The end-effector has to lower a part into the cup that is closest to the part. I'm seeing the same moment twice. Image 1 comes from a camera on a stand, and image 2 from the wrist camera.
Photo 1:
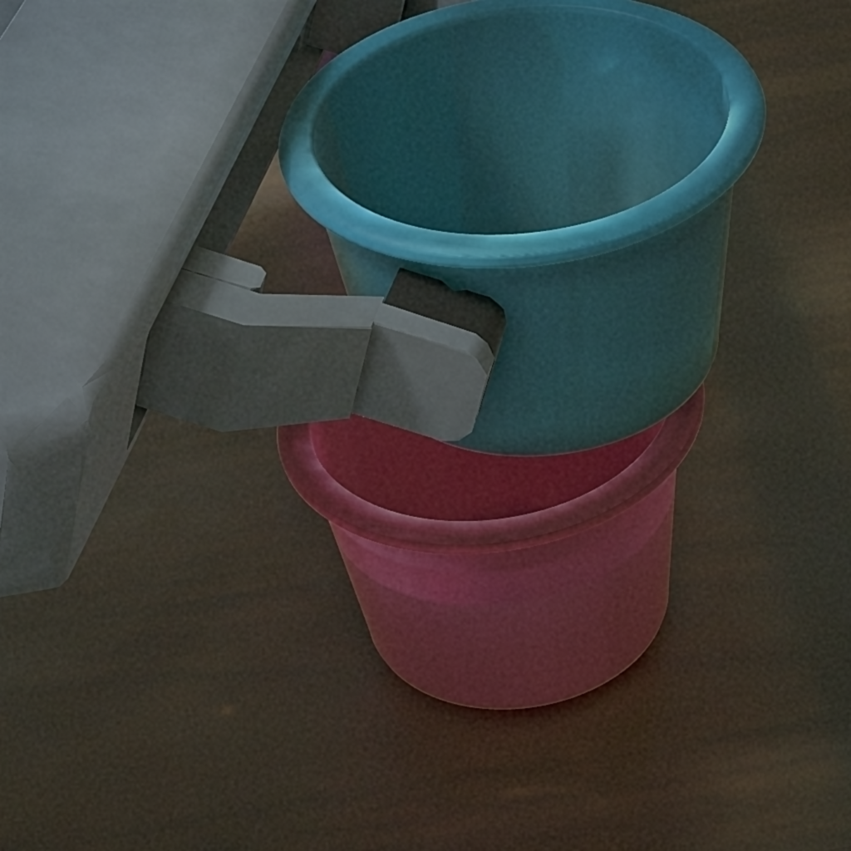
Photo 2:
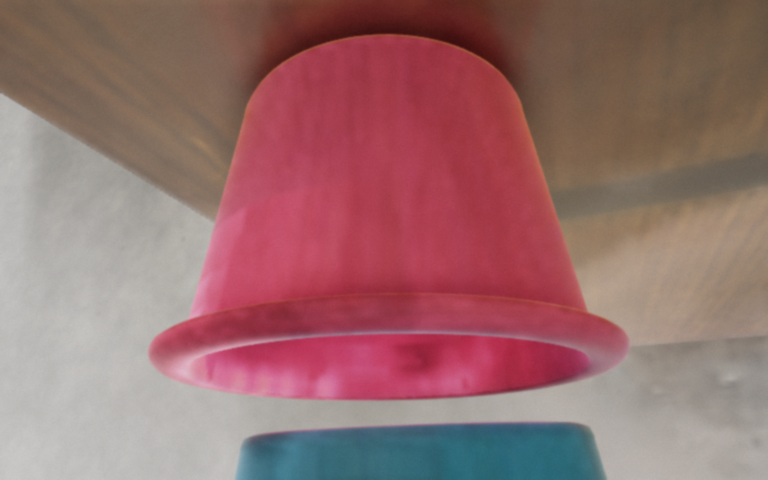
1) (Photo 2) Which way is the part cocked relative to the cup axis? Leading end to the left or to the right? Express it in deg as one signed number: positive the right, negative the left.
-1

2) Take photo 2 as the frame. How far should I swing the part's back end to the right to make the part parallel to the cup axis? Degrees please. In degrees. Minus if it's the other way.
-1

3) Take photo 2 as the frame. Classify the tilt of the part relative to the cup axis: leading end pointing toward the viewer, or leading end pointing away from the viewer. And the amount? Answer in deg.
toward, 1°

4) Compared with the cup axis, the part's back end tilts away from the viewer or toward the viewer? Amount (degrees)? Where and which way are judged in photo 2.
away, 1°

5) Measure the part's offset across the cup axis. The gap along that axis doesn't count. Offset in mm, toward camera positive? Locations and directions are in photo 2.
-9.5 mm
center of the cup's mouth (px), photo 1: [488, 399]
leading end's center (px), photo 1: [544, 351]
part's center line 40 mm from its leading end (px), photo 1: [522, 144]
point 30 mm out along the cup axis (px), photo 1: [466, 251]
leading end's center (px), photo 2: [414, 431]
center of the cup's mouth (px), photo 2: [388, 378]
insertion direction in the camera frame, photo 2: [-0.02, -0.92, 0.40]
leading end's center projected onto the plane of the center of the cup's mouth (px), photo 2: [412, 385]
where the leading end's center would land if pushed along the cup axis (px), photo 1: [549, 387]

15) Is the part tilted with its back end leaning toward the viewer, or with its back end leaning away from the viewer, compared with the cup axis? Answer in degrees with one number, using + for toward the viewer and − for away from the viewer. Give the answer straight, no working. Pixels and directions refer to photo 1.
-1

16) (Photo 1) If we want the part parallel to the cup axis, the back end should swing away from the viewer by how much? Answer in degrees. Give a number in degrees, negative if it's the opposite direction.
-1
